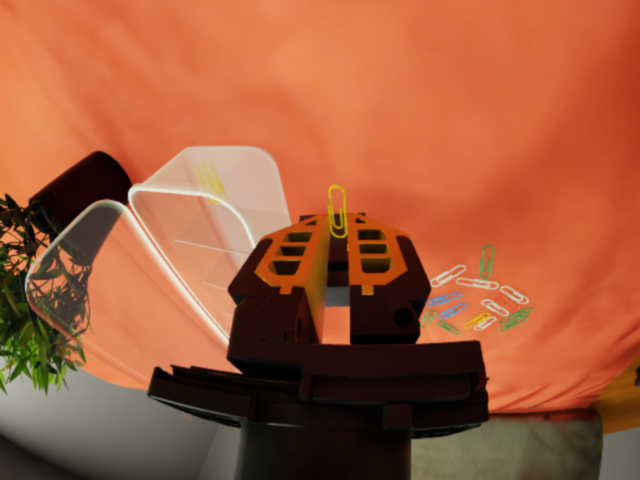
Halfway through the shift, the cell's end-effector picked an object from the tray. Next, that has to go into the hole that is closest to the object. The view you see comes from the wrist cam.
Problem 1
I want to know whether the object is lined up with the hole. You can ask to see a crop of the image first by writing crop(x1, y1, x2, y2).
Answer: crop(280, 170, 410, 300)
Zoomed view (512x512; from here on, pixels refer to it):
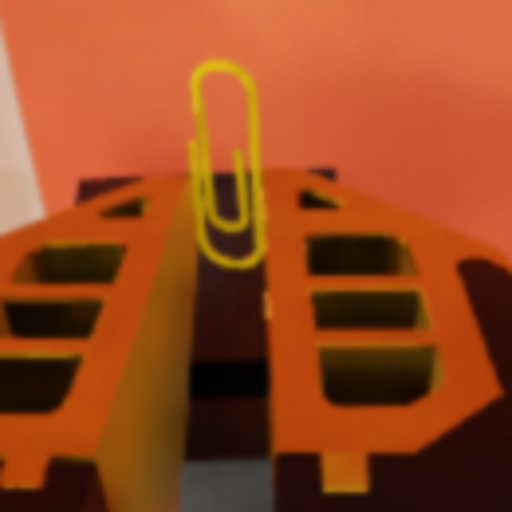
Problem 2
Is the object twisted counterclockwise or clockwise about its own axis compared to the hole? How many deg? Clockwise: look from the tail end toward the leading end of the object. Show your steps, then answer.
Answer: Across its leading end, its midline runs from [209, 262] to [256, 270]
Matched to the hole, that would run from [208, 267] to [257, 265]
So it's rolled about 15° clockwise
Answer: 15 degrees clockwise
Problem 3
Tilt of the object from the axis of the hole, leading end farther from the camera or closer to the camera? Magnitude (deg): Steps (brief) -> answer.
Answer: If it were straight, the object would be seen about 43° from end-on
It's seen about 42° from end-on
Its tail end leans 43 - 42 = 1° closer to the camera, so its leading end points farther from the camera
Answer: 1 degree farther
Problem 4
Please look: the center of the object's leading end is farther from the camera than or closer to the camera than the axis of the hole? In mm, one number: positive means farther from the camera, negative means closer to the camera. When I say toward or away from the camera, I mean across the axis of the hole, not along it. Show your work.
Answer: Leading end at [232, 266], hole at [226, 379]
Gap along the axis ≈ 11.9 mm
Pushed straight in, it lands at [238, 323]
Its miss has a component of 54.2 px farther from the camera
Scale that way ≈ 5.65 px/mm
Offset = 54.2 / 5.65 = 9.6 mm
Answer: 9.6
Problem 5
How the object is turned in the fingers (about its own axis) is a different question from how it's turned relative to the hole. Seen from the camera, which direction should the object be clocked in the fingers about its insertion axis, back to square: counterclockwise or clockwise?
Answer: counterclockwise
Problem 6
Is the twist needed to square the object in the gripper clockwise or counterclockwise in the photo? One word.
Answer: counterclockwise
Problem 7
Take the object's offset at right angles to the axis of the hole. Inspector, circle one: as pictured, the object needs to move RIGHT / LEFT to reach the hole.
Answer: Left
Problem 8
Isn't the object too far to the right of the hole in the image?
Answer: Yes
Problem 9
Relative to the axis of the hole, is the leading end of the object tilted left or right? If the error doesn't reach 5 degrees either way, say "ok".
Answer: ok
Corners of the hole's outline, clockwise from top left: [175, 362], [279, 359], [279, 397], [172, 400]
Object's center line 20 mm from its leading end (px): [222, 156]
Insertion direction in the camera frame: [0.12, 0.67, 0.73]
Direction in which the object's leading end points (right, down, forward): [0.11, 0.66, 0.75]
